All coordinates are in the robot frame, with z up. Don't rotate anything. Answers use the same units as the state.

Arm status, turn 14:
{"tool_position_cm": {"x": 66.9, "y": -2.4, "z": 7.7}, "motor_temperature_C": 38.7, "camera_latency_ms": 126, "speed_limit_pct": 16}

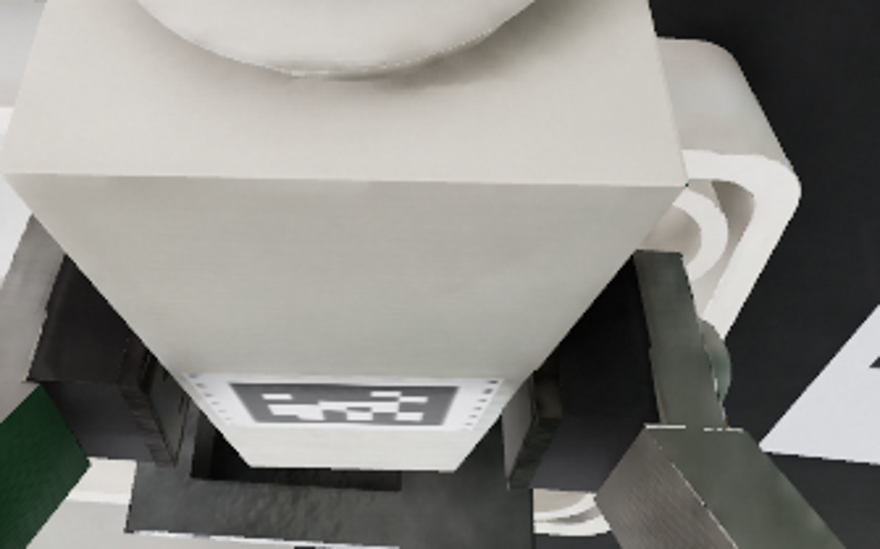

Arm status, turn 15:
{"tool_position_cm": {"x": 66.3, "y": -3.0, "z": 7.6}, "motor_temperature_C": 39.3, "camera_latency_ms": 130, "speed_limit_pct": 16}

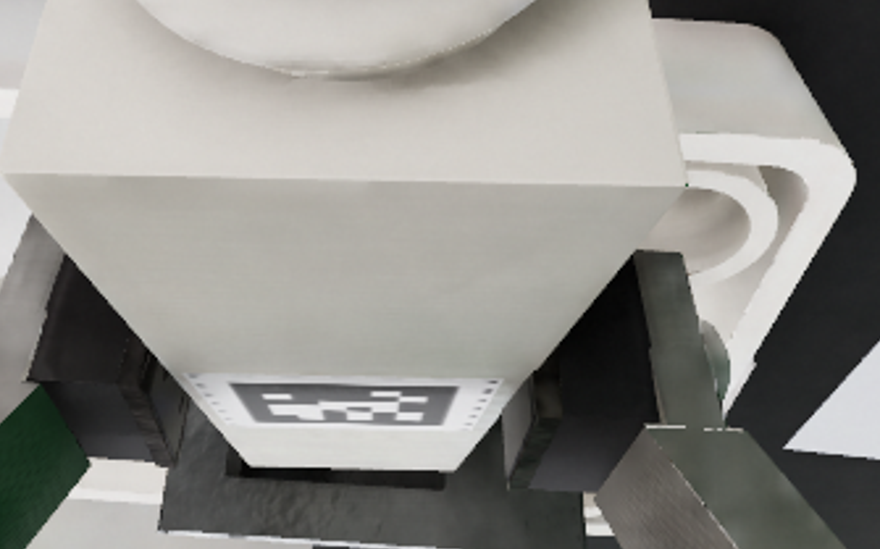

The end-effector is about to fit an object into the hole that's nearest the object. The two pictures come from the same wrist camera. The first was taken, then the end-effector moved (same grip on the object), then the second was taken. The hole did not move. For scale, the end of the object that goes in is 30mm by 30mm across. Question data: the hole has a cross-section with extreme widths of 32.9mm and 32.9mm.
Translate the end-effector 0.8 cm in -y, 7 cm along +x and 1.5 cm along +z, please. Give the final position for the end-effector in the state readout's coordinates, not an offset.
{"x": 73.3, "y": -3.8, "z": 9.1}

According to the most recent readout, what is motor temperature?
39.3 C
